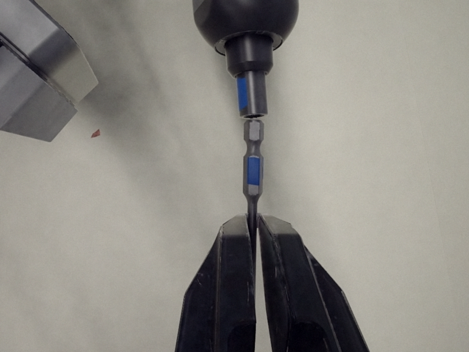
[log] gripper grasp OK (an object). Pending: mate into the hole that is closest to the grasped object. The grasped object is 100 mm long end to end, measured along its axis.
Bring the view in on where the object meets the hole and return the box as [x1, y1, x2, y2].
[200, 110, 300, 210]
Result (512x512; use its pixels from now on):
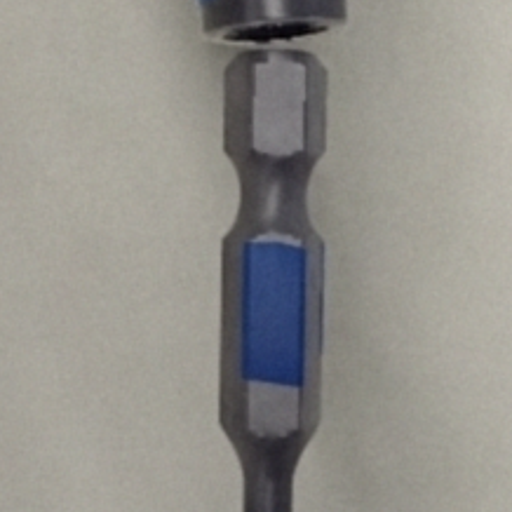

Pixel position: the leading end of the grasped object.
(276, 52)

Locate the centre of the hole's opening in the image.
(275, 33)

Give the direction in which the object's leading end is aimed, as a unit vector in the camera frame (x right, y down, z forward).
[0.01, -1.00, -0.07]

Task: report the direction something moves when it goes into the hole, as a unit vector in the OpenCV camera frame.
[-0.08, -0.99, -0.06]

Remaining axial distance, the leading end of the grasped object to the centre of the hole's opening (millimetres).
1.5 mm

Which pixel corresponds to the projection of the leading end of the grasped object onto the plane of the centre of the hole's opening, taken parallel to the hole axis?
(274, 29)

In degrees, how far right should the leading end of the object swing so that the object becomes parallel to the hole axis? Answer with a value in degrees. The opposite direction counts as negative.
-5.3

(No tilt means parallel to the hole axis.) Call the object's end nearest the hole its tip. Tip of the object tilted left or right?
Right
